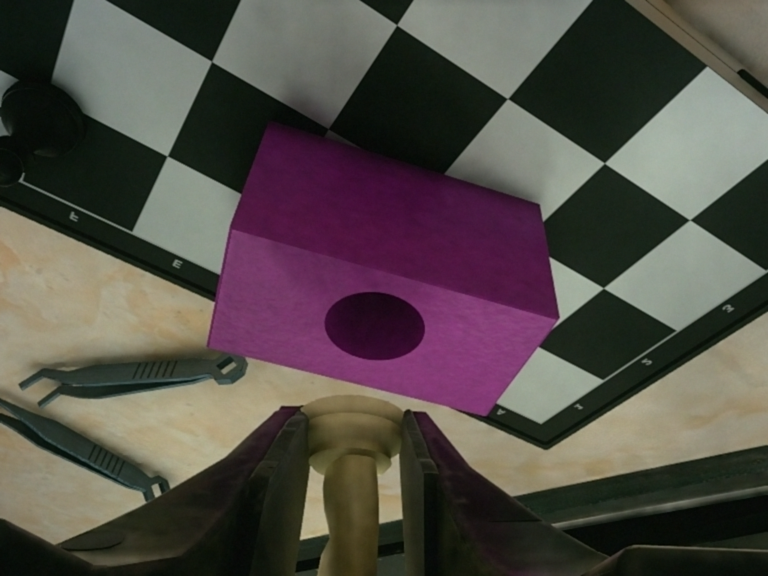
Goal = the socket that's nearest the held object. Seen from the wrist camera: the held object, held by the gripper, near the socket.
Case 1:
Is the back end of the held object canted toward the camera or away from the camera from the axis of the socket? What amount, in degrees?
away, 11°

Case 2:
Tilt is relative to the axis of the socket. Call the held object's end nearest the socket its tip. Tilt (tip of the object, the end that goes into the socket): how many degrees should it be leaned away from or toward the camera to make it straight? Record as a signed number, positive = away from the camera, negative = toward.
11°

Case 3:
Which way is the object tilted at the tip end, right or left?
Left

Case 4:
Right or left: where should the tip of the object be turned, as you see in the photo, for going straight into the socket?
right

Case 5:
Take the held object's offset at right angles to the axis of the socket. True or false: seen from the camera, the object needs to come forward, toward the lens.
False
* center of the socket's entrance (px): [374, 328]
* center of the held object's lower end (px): [352, 417]
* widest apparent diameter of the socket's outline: 101 px
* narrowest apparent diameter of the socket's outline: 68 px
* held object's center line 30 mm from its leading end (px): [346, 557]
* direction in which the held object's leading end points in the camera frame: [0.01, -0.82, 0.57]
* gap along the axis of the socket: 0.0299 m
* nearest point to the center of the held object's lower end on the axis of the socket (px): [364, 424]
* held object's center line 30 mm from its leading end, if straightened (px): [336, 546]
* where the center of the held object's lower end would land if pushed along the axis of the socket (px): [363, 321]
